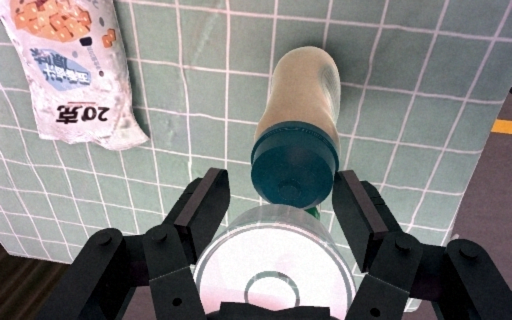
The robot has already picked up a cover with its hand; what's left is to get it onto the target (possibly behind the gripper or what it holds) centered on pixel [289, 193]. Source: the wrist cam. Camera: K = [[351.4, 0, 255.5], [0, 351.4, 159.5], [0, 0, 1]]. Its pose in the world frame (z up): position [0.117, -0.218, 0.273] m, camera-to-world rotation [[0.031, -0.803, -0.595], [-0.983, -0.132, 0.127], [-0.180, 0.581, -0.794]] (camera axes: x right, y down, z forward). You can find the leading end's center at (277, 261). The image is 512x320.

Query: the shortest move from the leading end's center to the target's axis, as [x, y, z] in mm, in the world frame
[-1.6, -0.4, 0.0]
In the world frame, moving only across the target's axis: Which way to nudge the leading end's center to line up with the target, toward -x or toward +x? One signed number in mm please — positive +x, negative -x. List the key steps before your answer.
Move to the right ≈ 0.4 mm, along [-0.03, -1.00, 0.00]
Move further from the camera ≈ 1.6 mm, along [-1.00, 0.03, 0.00]
x: 0.4 × -0.03 + 1.6 × -1.0 = -1.6 mm
Answer: -1.6
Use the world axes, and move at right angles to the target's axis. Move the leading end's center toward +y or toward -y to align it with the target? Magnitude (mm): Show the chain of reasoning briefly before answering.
Move to the right ≈ 0.4 mm, along [-0.03, -1.00, 0.00]
Move further from the camera ≈ 1.6 mm, along [-1.00, 0.03, 0.00]
y: 0.4 × -1.0 + 1.6 × 0.03 = -0.4 mm
Answer: 0.4 mm -y
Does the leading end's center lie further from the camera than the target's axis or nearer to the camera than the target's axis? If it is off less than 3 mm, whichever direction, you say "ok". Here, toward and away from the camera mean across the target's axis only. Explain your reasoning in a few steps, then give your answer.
Leading end at (277, 261), target at (289, 193)
Gap along the axis ≈ 43.0 mm
Pushed straight on, it lands at (288, 190)
Its miss has a component of 2.4 px nearer to the camera
Scale that way ≈ 1.52 px/mm
Offset = 2.4 / 1.52 = 1.6 mm
Answer: ok
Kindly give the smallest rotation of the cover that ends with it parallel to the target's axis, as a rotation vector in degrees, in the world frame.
[-1, -25, 0]
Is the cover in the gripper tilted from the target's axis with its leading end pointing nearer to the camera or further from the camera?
further
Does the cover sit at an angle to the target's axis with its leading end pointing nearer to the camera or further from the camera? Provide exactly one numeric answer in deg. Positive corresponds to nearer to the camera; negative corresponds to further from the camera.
-25
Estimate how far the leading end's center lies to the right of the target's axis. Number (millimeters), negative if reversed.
-0.4
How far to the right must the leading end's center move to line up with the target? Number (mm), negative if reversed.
+0.4
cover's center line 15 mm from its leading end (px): (274, 281)
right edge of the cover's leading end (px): (337, 272)
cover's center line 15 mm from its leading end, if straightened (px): (271, 295)
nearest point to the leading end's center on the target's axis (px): (277, 264)
